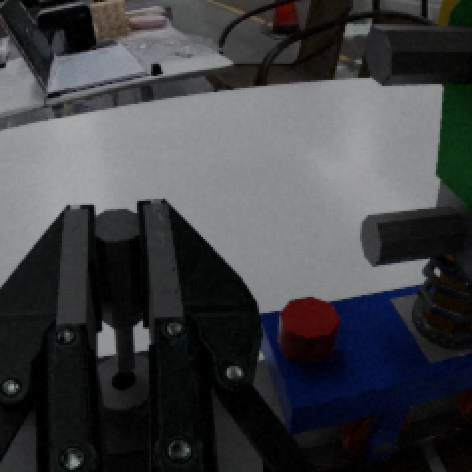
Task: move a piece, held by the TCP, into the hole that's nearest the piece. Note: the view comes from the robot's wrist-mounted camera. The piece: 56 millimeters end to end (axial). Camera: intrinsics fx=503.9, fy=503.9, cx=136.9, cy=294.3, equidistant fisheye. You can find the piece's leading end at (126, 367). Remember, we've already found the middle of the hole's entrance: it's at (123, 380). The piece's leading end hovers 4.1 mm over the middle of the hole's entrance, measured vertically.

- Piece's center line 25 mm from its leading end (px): (122, 313)
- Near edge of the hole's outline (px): (125, 388)
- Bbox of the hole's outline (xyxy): [112, 372, 134, 389]
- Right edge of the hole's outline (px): (134, 377)
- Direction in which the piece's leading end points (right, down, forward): [0.03, 0.74, 0.68]
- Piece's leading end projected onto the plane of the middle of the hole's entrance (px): (128, 376)
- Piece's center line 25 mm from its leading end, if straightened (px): (112, 310)
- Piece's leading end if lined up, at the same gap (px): (121, 372)
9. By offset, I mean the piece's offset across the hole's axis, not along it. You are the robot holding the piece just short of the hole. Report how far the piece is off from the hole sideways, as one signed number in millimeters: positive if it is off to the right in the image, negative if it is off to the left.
+2.0 mm
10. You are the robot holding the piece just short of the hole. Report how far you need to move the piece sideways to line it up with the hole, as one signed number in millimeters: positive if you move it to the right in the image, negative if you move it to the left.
-2.0 mm
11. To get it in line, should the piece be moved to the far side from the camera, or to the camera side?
To the camera side, 1.5 mm.
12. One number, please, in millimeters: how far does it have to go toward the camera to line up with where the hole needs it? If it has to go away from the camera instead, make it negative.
+1.5 mm
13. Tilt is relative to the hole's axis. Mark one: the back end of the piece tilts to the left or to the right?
right
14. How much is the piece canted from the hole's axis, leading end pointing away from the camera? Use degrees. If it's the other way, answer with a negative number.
+4
